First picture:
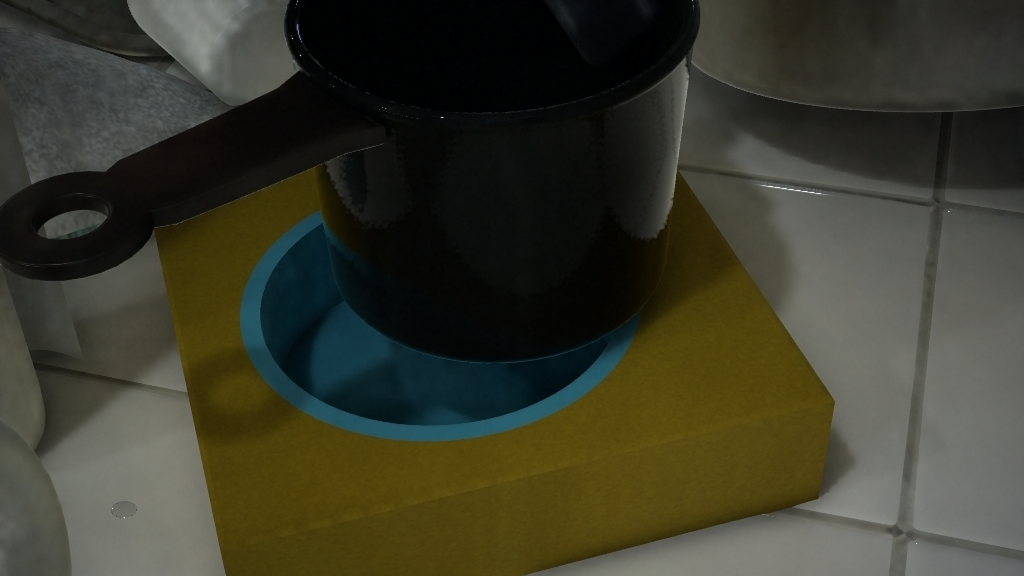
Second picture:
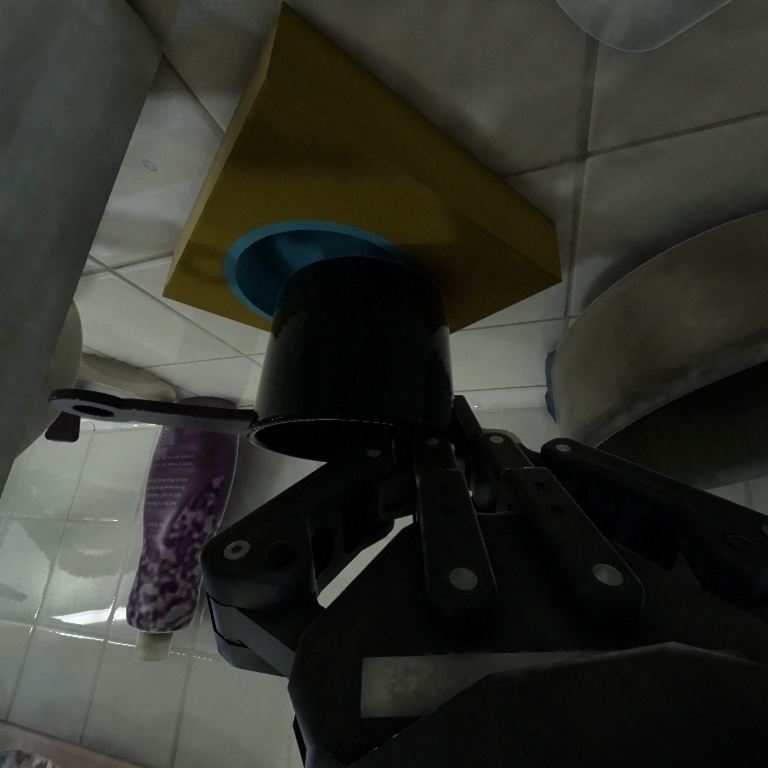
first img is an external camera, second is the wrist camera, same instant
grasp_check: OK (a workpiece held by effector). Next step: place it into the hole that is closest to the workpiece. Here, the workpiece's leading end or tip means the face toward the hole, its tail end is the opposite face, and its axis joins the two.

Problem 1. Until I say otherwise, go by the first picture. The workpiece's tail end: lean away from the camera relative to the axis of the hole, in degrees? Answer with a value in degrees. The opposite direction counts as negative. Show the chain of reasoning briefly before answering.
Leading end at [499, 260]
50 mm back along its center line: [491, 56]
If it were straight, that would be at [493, 58]
The difference has a component of 1.9 px further from the camera
At about 2.78 px/mm, that's 1.9 / 2.78 = 0.7 mm
Its tail end leans asin(0.7 / 50) = 1° that way, so its leading end points nearer to the camera
Answer: +1
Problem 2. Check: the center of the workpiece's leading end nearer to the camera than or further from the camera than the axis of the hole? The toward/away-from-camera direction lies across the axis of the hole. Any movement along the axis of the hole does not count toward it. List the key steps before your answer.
The first picture: leading end at [499, 260], hole at [441, 296]
The second picture: leading end at [363, 305], hole at [329, 292]
Let g be the gap along the axis, d the offset away from the first picture's camera, and s the offset to the right in the first picture
s ≈ 12.6 mm
In the first picture it looks 6.9 mm out along the axis: 0.76 g + 0.65 d - 0.02 s = 6.9
In the second picture it looks 3.0 mm out along the axis: 0.85 g - 0.4 d + 0.35 s = 3.0
Solving: g = 2.3 mm, d = 8.3 mm
Answer: Further
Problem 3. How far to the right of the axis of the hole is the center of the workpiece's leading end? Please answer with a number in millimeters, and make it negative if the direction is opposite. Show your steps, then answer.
Leading end at [499, 260], hole at [441, 296]
Gap along the axis ≈ 2.3 mm
Pushed straight in, it lands at [499, 268]
Its miss has a component of 59.5 px to the right
Scale that way ≈ 4.72 px/mm
Offset = 59.5 / 4.72 = 12.6 mm
Answer: +12.6
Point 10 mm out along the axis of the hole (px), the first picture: [439, 259]
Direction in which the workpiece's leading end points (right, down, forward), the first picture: [0.02, 0.77, 0.64]
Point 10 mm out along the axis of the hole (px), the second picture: [327, 313]
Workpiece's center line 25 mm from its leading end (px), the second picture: [360, 358]
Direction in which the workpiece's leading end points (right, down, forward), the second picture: [0.04, -0.93, 0.36]
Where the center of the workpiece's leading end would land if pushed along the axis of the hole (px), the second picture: [364, 300]
